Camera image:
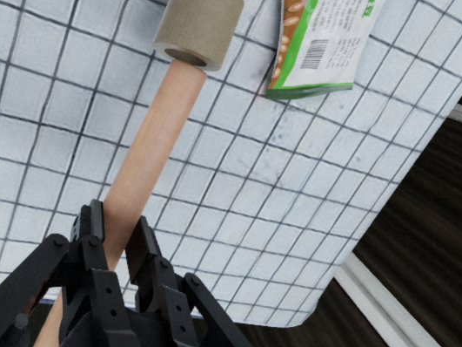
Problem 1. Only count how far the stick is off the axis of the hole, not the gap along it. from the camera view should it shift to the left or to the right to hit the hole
to the left
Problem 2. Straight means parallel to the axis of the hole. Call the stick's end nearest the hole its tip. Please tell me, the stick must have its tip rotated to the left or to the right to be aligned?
To the left.
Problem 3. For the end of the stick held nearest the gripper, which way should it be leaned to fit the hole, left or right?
right
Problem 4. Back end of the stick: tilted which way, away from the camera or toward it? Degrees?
Away from the camera, 4.0°
